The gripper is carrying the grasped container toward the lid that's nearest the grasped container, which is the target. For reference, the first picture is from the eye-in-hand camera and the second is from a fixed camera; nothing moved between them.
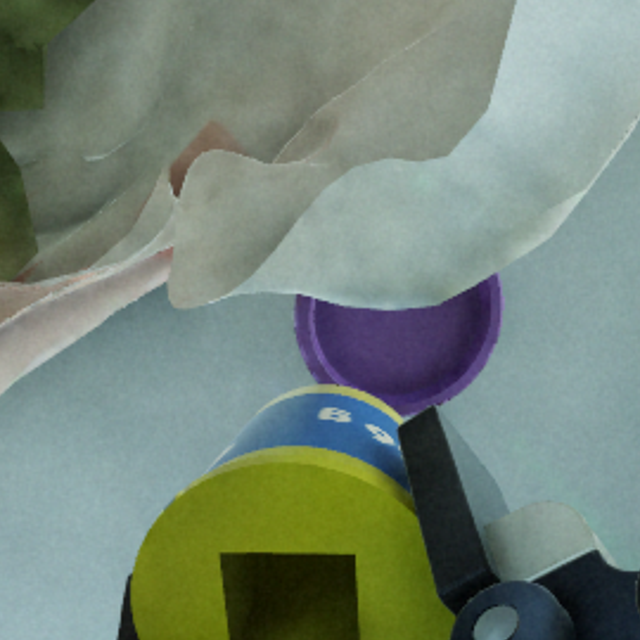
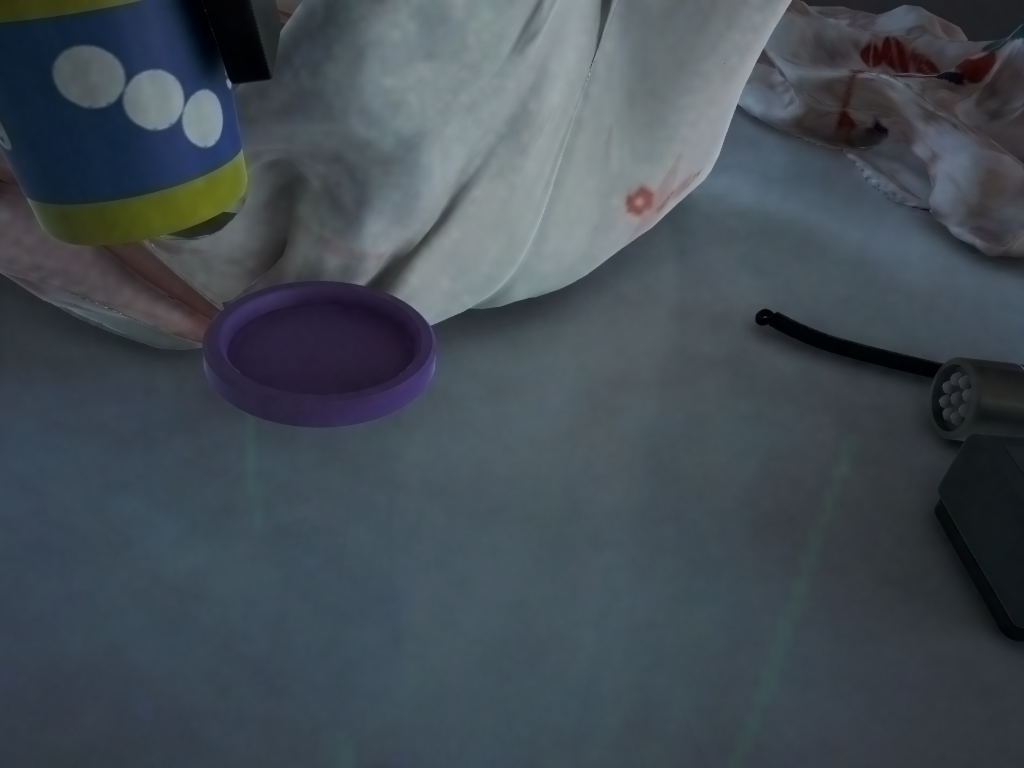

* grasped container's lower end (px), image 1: [328, 470]
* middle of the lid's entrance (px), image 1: [401, 315]
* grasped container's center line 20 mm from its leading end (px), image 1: [318, 523]
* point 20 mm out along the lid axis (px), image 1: [422, 333]
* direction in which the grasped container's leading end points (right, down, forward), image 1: [0.13, -0.32, 0.94]
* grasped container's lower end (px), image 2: [149, 205]
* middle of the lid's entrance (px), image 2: [322, 335]
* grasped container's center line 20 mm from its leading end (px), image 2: [113, 100]
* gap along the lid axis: 32.5 mm
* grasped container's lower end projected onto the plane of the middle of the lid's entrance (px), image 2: [165, 345]
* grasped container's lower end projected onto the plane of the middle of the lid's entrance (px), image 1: [310, 418]
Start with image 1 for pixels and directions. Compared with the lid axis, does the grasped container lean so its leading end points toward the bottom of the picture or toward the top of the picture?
up
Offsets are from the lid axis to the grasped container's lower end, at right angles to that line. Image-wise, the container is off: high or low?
Low
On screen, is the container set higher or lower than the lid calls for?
lower
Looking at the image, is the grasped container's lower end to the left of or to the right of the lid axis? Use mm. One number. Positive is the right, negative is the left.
-21.5
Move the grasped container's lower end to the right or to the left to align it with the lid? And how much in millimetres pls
21.5 mm right
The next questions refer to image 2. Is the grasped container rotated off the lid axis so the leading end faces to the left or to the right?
right
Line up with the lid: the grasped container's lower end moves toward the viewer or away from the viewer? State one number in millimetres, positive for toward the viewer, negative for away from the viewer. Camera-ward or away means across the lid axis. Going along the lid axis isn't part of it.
-1.8
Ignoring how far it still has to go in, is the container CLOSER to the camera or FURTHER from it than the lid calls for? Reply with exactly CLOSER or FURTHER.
CLOSER
